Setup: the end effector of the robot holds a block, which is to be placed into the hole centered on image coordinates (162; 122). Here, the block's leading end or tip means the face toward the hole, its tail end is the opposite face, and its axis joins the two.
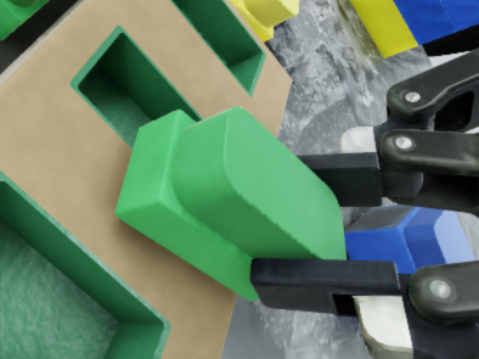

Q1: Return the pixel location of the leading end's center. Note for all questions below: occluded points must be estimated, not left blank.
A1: (195, 215)

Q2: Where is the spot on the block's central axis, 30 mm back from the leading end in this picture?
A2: (273, 194)

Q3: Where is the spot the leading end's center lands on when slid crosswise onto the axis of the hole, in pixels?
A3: (169, 119)

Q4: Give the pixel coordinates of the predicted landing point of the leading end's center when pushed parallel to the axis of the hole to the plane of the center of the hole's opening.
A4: (186, 217)

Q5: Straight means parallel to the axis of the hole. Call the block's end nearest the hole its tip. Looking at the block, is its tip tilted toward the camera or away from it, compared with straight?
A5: toward

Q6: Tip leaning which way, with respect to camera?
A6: Toward the camera.

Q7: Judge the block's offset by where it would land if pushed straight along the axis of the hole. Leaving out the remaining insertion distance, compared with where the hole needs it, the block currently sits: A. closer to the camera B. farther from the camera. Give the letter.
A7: A

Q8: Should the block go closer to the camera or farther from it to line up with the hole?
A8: Farther

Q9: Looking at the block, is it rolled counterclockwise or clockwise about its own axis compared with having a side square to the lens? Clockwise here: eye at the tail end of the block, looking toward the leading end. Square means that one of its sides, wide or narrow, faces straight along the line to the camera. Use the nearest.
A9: Clockwise

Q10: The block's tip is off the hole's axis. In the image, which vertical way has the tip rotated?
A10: Down

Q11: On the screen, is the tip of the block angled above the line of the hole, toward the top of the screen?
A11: No

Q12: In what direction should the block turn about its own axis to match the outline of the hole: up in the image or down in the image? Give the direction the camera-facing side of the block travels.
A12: Up

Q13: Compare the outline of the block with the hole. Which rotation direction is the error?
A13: Counterclockwise

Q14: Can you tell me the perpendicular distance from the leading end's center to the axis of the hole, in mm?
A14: 33 mm
